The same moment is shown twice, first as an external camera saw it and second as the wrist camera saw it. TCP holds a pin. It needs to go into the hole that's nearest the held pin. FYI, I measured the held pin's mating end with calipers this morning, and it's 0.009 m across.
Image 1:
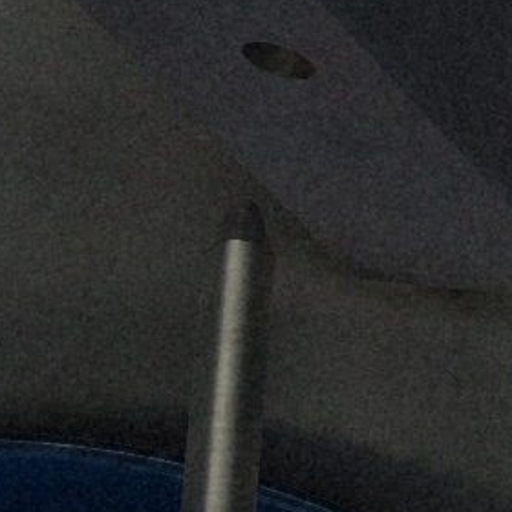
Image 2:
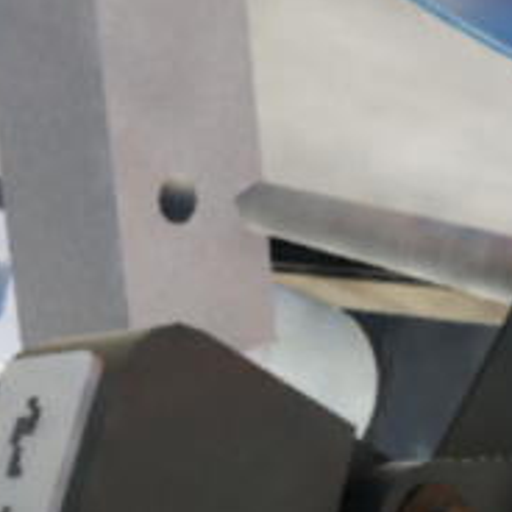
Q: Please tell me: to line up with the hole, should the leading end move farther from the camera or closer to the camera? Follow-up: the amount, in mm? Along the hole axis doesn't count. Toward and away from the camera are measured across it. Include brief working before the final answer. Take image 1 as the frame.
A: Image 1: leading end at (244, 205), hole at (278, 60)
Image 2: leading end at (241, 201), hole at (177, 199)
Let g be the gap along the axis, d the offset away from image 1's camera, and s the offset to the right in image 1
s ≈ 1.9 mm
In image 1 it looks 18.5 mm out along the axis: 0.93 g + 0.37 d = 18.5
In image 2 it looks 0.1 mm across the axis (down is positive): -0.9 d - 0.44 s = 0.1
Solving: g = 20.3 mm, d = -1.0 mm
=> farther, 1.0 mm

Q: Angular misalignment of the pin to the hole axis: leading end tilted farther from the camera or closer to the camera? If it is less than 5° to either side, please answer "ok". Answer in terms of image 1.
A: farther

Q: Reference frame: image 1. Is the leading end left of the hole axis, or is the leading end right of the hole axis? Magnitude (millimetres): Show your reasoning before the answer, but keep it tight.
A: Leading end at (244, 205), hole at (278, 60)
Gap along the axis ≈ 20.3 mm
Pushed straight in, it lands at (293, 62)
Its miss has a component of 14.9 px right
Scale that way ≈ 7.91 px/mm
Offset = 14.9 / 7.91 = 1.9 mm
=> right, 1.9 mm

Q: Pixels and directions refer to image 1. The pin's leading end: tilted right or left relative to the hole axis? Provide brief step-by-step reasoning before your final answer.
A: Leading end at (244, 205)
30 mm back along its center line: (226, 415)
If it were straight, that would be at (170, 423)
The difference has a component of 50.4 px right
At about 8.19 px/mm, that's 50.4 / 8.19 = 6.2 mm
Its rear end leans asin(6.2 / 30) = 12° that way, so its leading end points left
=> left
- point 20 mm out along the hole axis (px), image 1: (230, 201)
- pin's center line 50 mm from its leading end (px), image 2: (391, 239)
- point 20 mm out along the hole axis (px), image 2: (248, 201)
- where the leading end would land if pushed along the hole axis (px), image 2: (169, 199)

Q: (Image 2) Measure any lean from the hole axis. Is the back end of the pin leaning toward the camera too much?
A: Yes

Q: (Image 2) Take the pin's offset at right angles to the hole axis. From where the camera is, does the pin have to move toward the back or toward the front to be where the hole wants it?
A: back

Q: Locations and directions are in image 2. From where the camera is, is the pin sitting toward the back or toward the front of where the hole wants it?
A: front
